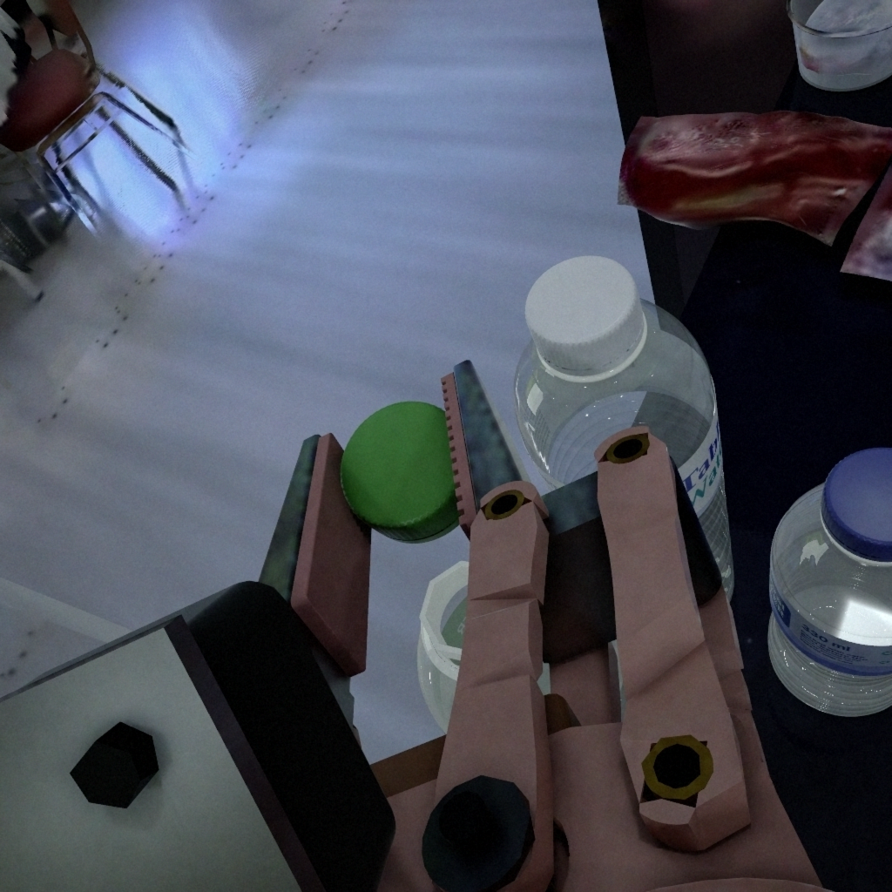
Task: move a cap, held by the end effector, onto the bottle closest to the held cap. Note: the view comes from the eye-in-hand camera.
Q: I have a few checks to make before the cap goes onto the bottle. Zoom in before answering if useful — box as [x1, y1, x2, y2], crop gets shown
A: [270, 350, 670, 750]
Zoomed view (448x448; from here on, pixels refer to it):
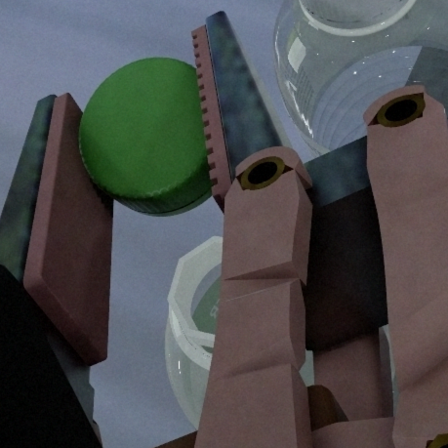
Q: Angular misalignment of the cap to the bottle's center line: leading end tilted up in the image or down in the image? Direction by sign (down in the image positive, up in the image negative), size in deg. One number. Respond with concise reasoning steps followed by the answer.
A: Leading end at [168, 144]
10 mm back along its center line: [148, 127]
If it were straight, that would be at [148, 121]
The difference has a component of 5.8 px down in the image
At about 4.69 px/mm, that's 5.8 / 4.69 = 1.2 mm
Its tail end leans asin(1.2 / 10) = 7° that way, so its leading end points up in the image
=> -7
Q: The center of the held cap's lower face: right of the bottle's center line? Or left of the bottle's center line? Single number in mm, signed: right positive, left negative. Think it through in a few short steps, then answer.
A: Leading end at [168, 144], bottle at [219, 287]
Gap along the axis ≈ 29.0 mm
Pushed straight on, it lands at [215, 200]
Its miss has a component of 2.6 px left
Scale that way ≈ 4.37 px/mm
Offset = 2.6 / 4.37 = 0.6 mm
=> -0.6
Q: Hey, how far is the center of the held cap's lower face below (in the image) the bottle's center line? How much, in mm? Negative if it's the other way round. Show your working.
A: Leading end at [168, 144], bottle at [219, 287]
Gap along the axis ≈ 29.0 mm
Pushed straight on, it lands at [215, 200]
Its miss has a component of 87.4 px up in the image
Scale that way ≈ 4.33 px/mm
Offset = 87.4 / 4.33 = 20.2 mm
=> -20.2
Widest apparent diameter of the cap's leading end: 148 px
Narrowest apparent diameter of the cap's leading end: 128 px
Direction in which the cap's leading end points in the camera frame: [0.34, 0.36, 0.87]
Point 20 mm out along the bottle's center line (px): [186, 257]
